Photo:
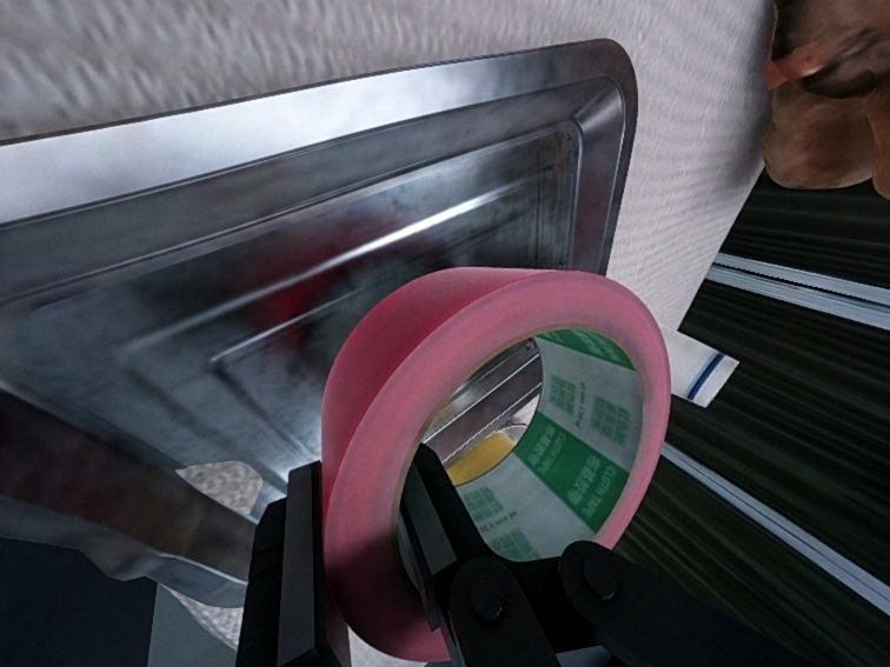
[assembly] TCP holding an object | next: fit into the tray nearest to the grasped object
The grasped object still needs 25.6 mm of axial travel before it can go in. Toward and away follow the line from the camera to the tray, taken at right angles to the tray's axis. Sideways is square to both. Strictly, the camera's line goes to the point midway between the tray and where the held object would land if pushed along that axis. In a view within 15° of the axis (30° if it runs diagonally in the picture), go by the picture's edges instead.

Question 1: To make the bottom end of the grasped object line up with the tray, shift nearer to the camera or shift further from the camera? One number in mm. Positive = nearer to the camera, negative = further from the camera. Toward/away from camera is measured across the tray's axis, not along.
-1.6

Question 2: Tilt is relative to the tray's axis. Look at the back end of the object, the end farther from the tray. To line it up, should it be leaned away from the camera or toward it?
Away

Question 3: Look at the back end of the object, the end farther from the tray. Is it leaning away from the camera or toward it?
Toward it
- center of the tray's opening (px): x=449, y=347
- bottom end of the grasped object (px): x=465, y=400
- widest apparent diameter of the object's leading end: 272 px
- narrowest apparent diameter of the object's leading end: 217 px
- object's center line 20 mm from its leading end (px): x=493, y=427
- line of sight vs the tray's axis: 49°
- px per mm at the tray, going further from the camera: 1.4
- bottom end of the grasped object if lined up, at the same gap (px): x=486, y=379
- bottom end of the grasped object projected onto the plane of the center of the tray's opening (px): x=430, y=365
